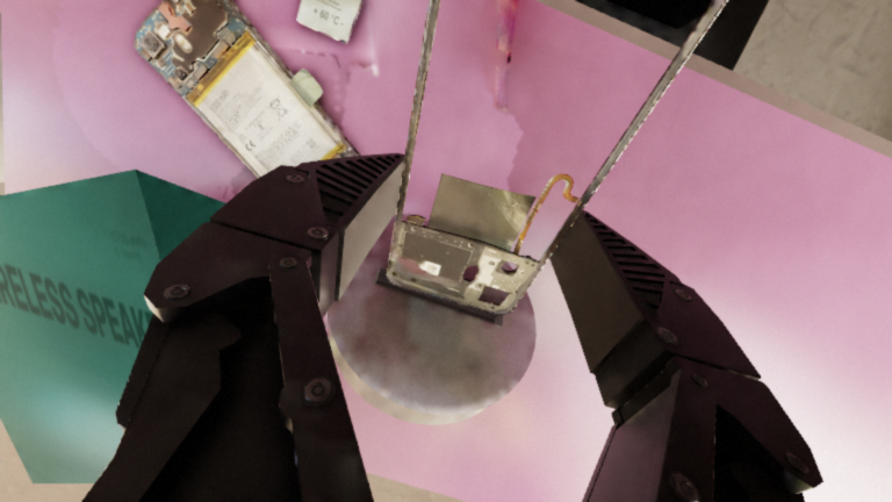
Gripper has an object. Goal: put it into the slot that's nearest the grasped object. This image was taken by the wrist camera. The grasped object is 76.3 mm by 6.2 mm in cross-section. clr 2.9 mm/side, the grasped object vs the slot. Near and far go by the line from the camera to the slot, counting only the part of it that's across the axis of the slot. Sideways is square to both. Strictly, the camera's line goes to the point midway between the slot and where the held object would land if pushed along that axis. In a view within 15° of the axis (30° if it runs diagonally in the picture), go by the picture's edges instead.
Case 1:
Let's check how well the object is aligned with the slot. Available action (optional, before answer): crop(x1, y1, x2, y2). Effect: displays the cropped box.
crop(340, 0, 800, 460)
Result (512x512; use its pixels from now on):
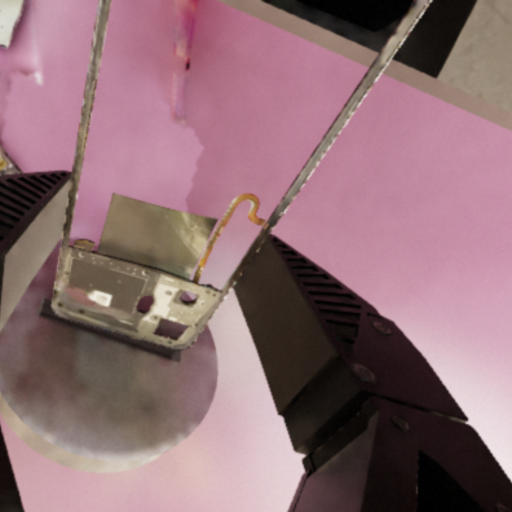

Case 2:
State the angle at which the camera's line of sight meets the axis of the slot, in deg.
35 degrees

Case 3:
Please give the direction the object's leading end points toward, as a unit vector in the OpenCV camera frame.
[-0.24, 0.70, 0.68]

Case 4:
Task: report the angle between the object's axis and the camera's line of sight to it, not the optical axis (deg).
39 degrees

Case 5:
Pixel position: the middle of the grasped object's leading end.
(119, 330)

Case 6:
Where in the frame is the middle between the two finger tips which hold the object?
(159, 224)

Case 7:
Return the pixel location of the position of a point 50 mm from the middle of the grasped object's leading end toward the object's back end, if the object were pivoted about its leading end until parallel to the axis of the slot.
(152, 270)

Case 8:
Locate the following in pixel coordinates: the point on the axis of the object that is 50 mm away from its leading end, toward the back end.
(146, 263)

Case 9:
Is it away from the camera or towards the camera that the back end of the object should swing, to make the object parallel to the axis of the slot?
Towards

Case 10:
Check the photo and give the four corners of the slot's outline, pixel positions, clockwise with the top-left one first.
(43, 297), (181, 344), (180, 363), (35, 314)

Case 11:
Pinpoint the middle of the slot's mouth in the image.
(111, 330)

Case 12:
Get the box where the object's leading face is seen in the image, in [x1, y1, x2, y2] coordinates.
[57, 309, 179, 352]

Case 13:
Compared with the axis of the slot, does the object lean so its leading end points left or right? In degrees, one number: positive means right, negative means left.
4

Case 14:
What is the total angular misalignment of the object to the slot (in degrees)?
5 degrees
